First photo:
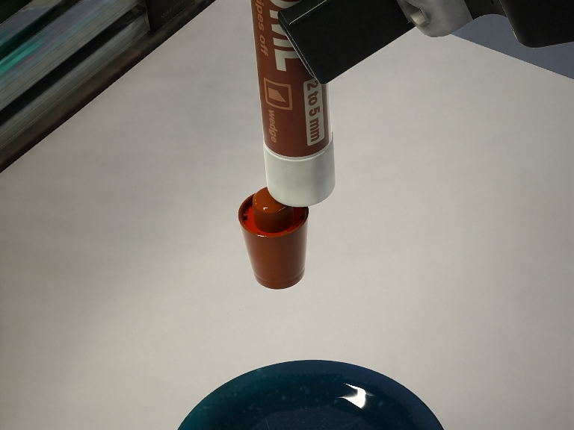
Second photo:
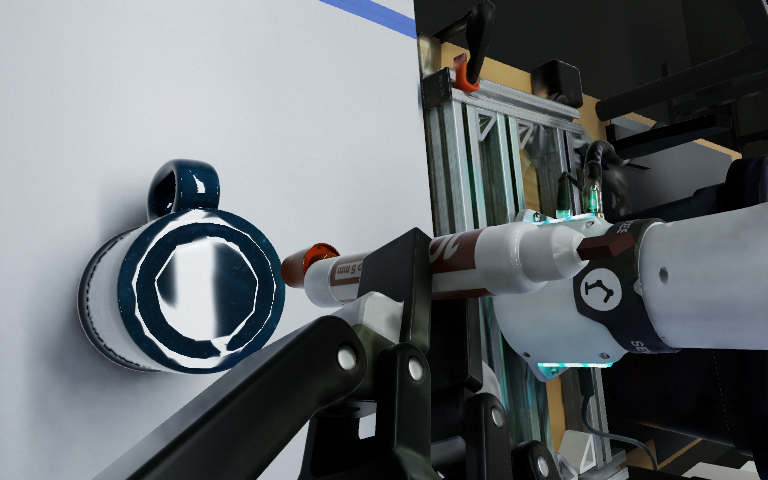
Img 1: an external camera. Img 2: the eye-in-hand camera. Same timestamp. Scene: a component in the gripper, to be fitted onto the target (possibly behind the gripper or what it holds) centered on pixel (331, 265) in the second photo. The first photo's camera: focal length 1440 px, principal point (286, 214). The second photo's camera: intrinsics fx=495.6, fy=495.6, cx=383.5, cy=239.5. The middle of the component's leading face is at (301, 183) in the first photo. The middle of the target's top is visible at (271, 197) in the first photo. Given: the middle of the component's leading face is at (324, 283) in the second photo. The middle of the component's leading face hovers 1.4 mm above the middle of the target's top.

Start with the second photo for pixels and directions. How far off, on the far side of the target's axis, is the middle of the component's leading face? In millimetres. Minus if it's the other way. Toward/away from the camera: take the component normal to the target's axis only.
-5.3
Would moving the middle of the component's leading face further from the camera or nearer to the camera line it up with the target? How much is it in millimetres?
Further, 5.3 mm
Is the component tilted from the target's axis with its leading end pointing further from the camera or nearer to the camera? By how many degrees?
Further, 1°
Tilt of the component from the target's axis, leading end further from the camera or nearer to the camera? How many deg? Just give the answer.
Further, 1°
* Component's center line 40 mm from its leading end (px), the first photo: (292, 64)
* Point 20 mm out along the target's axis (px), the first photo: (265, 139)
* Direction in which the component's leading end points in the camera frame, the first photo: [0.06, 0.72, 0.70]
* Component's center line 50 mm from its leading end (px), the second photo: (414, 271)
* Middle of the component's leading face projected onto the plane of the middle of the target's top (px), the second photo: (322, 284)
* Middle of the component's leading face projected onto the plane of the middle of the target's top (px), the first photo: (301, 187)
